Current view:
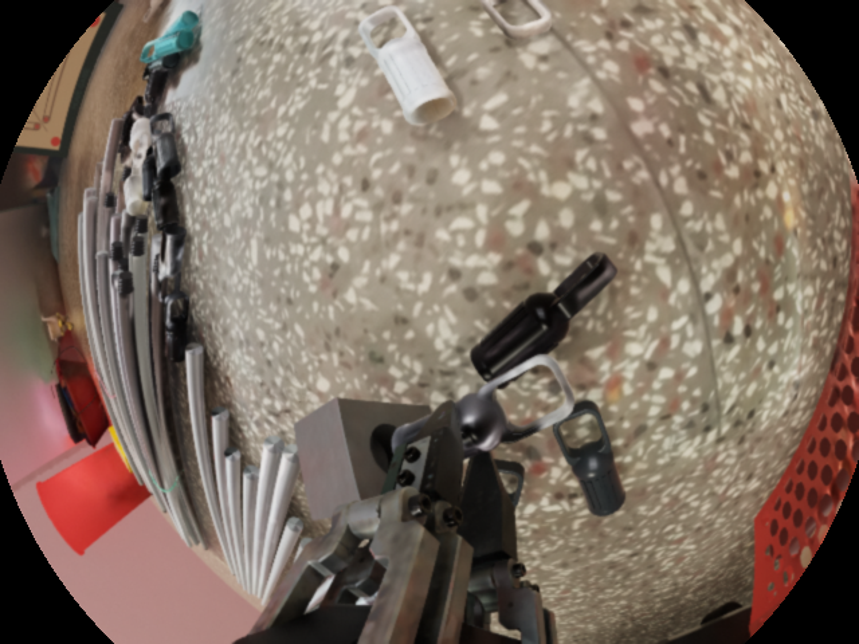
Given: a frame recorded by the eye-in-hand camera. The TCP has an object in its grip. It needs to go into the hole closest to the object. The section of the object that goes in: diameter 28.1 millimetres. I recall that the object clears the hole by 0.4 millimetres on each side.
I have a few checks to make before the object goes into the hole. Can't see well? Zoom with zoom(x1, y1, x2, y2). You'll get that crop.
zoom(300, 290, 640, 630)
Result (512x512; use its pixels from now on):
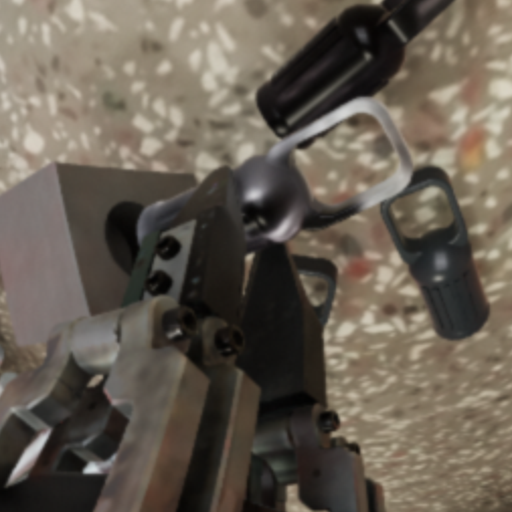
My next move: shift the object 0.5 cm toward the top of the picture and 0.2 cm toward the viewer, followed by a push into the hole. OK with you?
No. Swing the object's back end 5° toward the viewer, pivoting on its leading end. Then make that move, and slide it straight in.
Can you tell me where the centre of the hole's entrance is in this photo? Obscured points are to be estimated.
(137, 239)
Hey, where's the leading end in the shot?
(164, 244)
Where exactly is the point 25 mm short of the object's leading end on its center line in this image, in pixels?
(228, 218)
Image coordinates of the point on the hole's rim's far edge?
(162, 230)
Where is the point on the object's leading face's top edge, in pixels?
(148, 206)
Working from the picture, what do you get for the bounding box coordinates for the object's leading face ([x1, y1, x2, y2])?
[136, 206, 190, 283]
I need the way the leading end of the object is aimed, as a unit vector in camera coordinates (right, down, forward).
[-0.79, 0.51, 0.34]
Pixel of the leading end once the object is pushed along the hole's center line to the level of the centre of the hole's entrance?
(146, 251)
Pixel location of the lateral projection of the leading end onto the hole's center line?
(155, 232)
